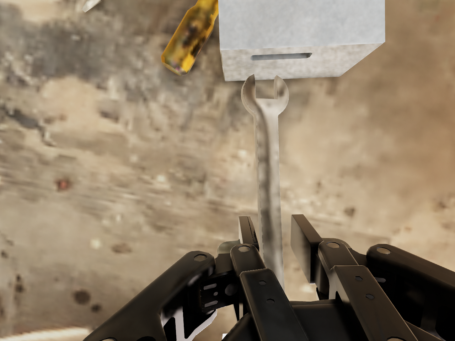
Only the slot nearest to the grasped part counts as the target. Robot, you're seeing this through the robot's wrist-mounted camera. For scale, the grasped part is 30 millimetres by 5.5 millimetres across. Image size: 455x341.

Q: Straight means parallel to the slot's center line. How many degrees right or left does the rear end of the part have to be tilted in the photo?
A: 1.6° left.
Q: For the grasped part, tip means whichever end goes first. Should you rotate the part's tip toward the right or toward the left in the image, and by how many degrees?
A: Toward the right, 1.6°
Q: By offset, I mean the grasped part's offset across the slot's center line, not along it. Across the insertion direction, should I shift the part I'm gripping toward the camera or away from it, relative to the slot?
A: I should shift it toward the camera.
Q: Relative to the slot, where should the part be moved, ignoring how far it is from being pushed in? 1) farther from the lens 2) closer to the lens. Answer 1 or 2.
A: 2
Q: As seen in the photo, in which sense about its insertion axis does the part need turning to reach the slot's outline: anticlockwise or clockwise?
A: anticlockwise
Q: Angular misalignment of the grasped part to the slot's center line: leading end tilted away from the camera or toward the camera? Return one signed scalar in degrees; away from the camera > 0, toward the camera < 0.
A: 10.5
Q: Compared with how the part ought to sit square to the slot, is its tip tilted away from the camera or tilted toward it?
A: Away from the camera
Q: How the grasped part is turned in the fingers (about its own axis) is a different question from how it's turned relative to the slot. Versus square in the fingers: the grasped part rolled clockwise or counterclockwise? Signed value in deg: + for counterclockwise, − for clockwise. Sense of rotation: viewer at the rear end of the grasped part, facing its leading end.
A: -10.3
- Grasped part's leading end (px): (264, 75)
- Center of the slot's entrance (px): (280, 56)
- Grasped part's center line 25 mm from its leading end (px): (266, 114)
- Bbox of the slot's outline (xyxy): [250, 52, 311, 60]
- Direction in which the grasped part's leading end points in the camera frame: [-0.03, -0.99, 0.14]
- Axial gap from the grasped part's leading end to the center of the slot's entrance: 4.9 mm
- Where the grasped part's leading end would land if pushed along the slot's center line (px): (264, 67)
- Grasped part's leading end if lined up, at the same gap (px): (280, 65)
